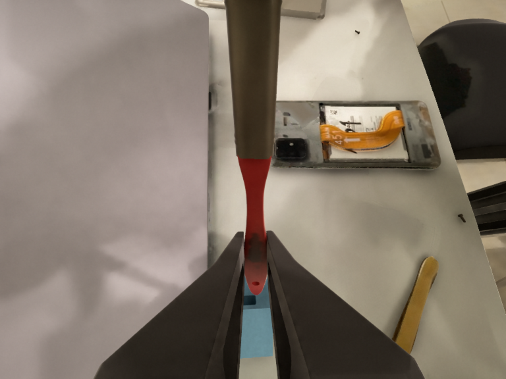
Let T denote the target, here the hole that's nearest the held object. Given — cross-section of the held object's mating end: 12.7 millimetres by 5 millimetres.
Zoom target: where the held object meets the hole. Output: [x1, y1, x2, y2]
[190, 210, 310, 330]
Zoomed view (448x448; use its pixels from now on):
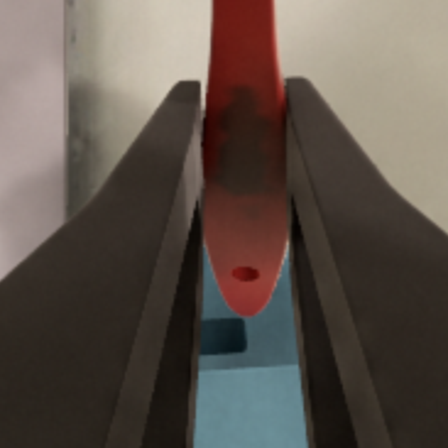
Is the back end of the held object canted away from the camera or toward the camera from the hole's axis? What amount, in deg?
toward, 23°
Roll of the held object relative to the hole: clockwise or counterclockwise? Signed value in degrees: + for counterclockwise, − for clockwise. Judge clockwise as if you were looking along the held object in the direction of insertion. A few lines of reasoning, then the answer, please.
Across its leading end, its midline runs from (234, 303) to (260, 304)
Matched to the hole, that would run from (234, 304) to (260, 302)
So it's rolled about 7° clockwise
So: -7
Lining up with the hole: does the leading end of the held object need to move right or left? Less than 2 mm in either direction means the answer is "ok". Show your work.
Leading end at (247, 303), hole at (198, 337)
Gap along the axis ≈ 5.7 mm
Pushed straight in, it lands at (248, 332)
Its miss has a component of 49.2 px right
Scale that way ≈ 6.14 px/mm
Offset = 49.2 / 6.14 = 8.0 mm
So: left
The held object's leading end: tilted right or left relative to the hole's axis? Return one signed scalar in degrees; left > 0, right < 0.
0
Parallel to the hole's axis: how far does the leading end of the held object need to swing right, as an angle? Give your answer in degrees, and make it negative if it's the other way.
0
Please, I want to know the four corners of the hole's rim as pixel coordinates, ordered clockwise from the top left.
(152, 322), (245, 317), (247, 352), (150, 358)
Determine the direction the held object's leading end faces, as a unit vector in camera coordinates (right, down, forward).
[0.02, 0.76, 0.65]
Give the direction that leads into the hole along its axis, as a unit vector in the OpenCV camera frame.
[0.03, 0.96, 0.29]
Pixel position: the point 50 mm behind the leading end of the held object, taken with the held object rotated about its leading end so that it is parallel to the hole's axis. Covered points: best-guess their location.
(237, 17)
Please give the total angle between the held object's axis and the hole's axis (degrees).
23°
